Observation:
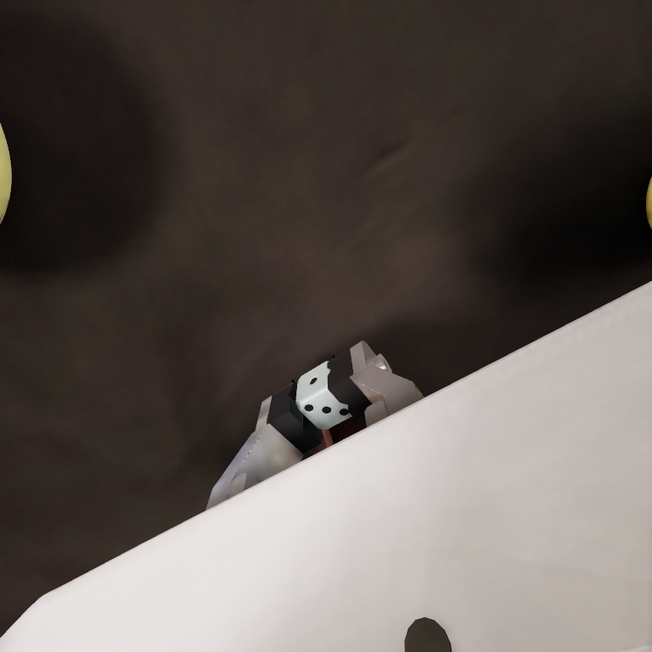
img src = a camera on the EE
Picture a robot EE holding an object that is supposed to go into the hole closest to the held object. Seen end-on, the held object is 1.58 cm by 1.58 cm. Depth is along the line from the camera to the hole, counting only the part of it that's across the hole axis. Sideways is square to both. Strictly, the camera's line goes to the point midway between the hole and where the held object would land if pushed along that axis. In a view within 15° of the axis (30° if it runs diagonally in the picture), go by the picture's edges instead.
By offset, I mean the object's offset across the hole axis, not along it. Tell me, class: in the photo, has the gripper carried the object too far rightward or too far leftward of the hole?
It has carried it too far rightward.
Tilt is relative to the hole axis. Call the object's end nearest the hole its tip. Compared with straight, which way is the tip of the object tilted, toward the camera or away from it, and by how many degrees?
Toward the camera, 17°
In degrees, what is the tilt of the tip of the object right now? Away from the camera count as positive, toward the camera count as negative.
-17°
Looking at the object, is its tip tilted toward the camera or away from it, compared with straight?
toward
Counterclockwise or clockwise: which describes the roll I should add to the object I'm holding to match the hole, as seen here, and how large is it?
Counterclockwise, 9°.
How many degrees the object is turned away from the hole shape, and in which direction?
9° clockwise
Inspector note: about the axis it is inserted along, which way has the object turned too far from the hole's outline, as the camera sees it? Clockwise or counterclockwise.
clockwise
